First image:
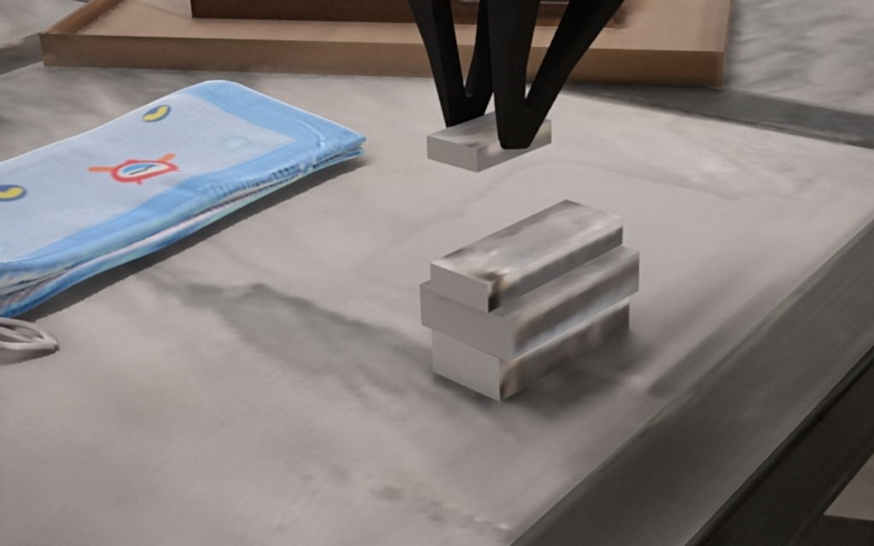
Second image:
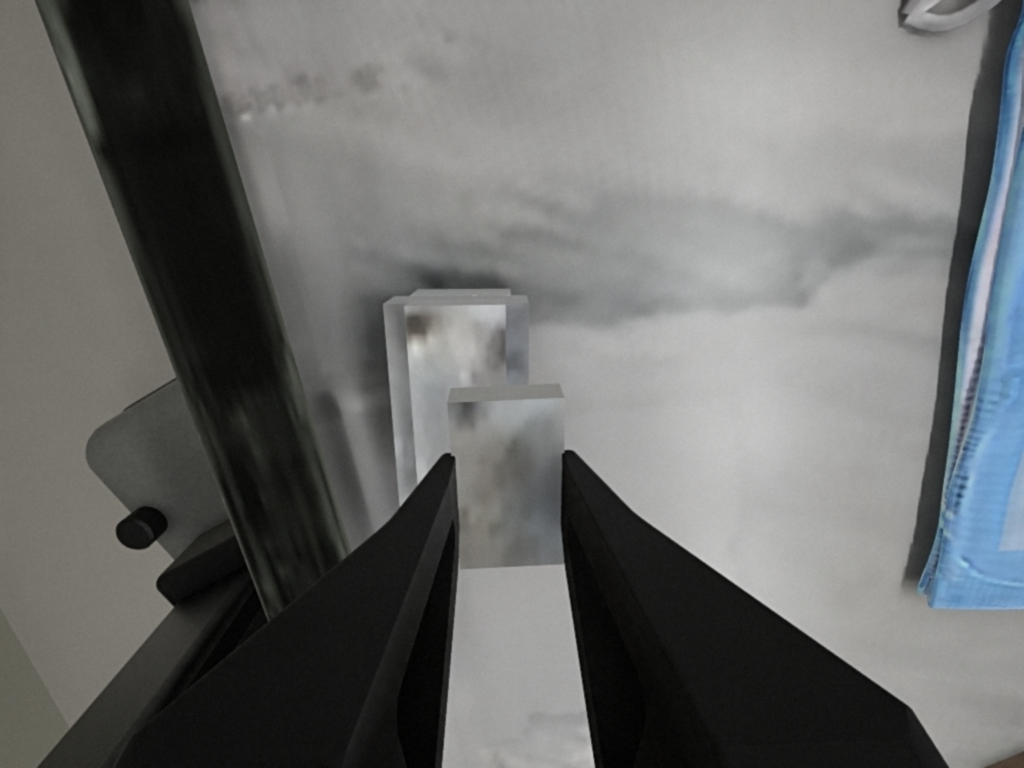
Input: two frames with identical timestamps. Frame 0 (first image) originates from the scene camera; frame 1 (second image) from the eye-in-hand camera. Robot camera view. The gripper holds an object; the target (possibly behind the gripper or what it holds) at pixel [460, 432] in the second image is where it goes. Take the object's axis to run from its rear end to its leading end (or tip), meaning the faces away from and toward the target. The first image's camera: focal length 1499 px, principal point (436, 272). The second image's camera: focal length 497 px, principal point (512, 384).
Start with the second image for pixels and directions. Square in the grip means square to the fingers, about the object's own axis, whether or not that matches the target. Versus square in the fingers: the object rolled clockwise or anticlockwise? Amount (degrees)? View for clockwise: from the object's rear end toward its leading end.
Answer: 1° anticlockwise
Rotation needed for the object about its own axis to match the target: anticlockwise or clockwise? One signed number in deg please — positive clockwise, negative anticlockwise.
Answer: 1
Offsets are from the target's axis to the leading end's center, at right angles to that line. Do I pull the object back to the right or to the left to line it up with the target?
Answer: left
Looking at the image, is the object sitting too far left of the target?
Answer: No
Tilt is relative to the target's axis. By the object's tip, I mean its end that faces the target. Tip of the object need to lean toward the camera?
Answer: No
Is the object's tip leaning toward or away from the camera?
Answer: It's leaning toward the camera.
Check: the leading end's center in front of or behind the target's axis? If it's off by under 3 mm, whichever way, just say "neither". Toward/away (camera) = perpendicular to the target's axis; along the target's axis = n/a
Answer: in front
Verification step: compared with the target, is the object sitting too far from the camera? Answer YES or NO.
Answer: NO
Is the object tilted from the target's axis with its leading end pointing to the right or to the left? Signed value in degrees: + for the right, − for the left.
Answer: -1
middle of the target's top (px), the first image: (529, 239)
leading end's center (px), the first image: (490, 150)
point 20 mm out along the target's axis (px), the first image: (528, 190)
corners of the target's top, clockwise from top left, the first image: (429, 262), (566, 198), (623, 217), (487, 284)
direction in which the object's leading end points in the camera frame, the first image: [0.03, 0.92, 0.40]
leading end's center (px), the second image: (508, 468)
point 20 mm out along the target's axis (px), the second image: (454, 462)
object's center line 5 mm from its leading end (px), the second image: (508, 479)
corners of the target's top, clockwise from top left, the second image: (403, 305), (506, 304), (509, 541), (421, 543)
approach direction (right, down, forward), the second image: [-0.02, -0.31, 0.95]
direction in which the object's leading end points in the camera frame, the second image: [-0.03, -0.33, 0.94]
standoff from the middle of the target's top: 0.0342 m
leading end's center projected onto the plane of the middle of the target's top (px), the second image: (507, 416)
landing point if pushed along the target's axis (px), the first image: (492, 233)
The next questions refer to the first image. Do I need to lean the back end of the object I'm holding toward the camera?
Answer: Yes.
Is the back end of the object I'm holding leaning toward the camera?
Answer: No.
